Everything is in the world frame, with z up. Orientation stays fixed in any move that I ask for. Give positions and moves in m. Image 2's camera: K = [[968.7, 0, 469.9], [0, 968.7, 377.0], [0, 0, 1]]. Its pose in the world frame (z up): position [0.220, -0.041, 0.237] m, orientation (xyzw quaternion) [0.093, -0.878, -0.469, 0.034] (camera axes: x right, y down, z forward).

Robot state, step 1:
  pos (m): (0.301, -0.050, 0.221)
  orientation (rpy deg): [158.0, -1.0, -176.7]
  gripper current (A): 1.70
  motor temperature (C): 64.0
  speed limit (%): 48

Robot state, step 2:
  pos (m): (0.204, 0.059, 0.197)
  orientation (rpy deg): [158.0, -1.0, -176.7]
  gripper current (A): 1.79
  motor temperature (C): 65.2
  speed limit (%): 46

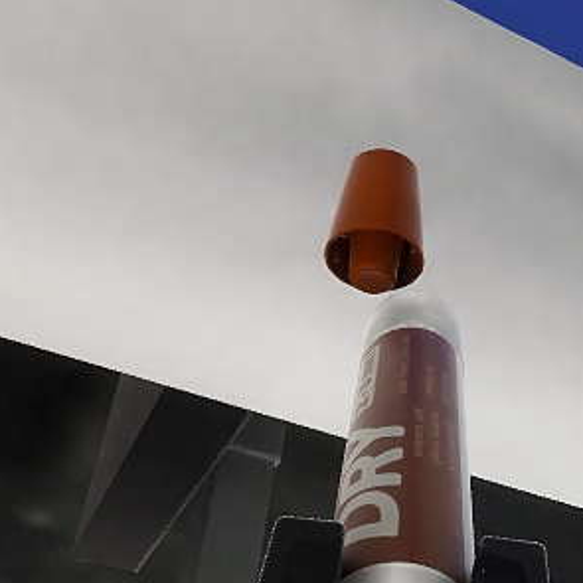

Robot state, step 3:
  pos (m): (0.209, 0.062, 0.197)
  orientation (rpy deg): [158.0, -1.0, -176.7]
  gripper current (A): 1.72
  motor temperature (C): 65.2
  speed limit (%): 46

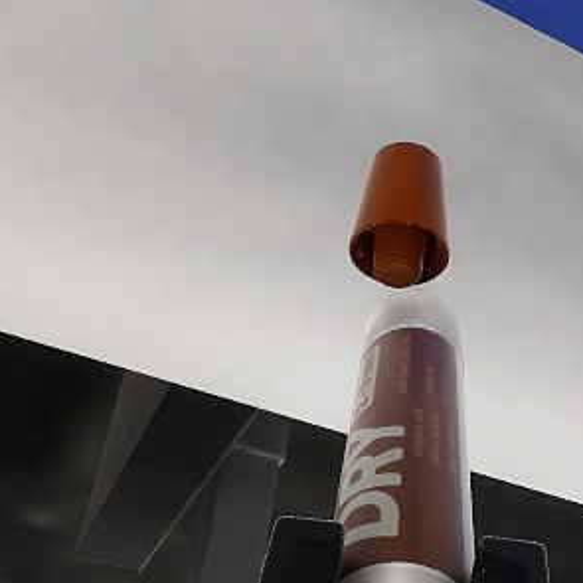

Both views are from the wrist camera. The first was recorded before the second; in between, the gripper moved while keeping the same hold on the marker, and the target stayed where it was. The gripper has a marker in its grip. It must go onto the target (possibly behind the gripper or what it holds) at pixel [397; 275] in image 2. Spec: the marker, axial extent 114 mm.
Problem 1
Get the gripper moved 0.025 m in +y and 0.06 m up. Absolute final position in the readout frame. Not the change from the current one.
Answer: (0.209, 0.087, 0.257)

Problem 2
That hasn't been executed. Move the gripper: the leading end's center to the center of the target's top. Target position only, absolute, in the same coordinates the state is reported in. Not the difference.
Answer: (0.213, 0.058, 0.187)

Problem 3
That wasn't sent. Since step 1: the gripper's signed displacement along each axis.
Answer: (-0.092, 0.112, -0.024)
